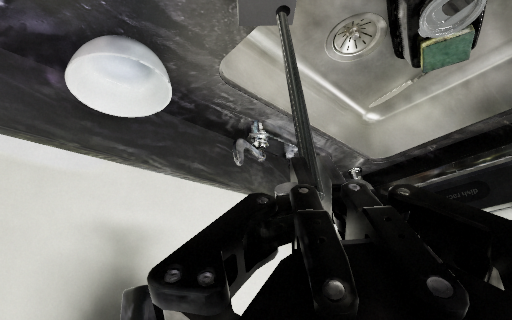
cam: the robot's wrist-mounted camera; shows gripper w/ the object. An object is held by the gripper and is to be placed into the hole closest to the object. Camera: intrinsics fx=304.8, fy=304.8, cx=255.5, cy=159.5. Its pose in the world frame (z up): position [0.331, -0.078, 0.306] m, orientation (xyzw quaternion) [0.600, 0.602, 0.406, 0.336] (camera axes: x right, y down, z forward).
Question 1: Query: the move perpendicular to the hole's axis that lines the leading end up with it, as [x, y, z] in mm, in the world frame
[-2.7, 1.6, 0.0]

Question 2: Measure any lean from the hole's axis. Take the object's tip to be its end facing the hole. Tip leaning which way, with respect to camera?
Away from the camera.

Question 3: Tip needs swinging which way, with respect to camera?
Toward the camera.

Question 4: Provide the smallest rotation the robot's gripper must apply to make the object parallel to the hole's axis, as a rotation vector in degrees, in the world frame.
[-4, 14, 0]

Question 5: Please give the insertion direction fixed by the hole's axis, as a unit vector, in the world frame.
[0.00, 0.00, -1.00]

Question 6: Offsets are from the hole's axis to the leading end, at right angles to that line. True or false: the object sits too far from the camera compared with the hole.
True

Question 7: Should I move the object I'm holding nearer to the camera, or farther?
I should move it nearer.

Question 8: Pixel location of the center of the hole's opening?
(283, 11)

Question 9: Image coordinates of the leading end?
(281, 17)

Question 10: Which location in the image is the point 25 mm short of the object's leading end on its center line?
(283, 29)

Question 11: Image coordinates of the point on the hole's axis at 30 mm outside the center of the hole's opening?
(287, 33)

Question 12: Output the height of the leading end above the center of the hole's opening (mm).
3.9

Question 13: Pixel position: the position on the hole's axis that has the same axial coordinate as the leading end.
(283, 14)

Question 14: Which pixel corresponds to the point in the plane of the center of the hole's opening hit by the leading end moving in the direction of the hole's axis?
(281, 14)

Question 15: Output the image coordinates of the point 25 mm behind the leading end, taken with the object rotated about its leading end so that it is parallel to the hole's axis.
(284, 35)
